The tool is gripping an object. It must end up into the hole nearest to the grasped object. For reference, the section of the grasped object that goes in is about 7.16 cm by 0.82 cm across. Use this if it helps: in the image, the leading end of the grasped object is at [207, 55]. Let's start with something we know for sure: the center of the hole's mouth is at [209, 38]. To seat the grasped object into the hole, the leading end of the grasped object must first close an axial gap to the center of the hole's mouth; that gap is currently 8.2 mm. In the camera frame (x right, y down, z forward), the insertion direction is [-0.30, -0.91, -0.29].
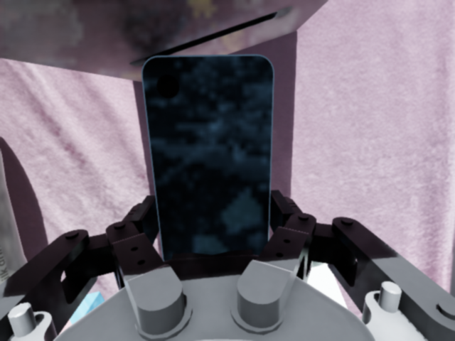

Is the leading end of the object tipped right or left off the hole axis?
Right
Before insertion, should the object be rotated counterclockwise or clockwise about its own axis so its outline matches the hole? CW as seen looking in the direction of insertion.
Counterclockwise
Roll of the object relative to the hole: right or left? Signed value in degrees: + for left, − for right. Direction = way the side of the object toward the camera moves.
-3
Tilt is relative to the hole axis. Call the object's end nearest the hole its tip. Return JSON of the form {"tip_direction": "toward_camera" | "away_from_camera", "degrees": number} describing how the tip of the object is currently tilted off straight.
{"tip_direction": "away_from_camera", "degrees": 2}
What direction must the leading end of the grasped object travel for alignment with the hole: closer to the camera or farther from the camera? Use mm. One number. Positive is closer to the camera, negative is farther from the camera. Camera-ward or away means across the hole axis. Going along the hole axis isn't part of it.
-2.0
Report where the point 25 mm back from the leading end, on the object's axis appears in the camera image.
[209, 103]
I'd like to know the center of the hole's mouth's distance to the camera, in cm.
14.3 cm
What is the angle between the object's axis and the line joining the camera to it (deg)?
80
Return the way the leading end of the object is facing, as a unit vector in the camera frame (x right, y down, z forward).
[-0.03, -0.96, -0.28]
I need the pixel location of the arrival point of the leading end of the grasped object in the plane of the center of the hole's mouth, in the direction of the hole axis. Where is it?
[202, 39]
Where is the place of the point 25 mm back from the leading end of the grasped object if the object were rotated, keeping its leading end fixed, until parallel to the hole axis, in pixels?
[221, 101]
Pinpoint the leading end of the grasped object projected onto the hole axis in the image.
[213, 54]
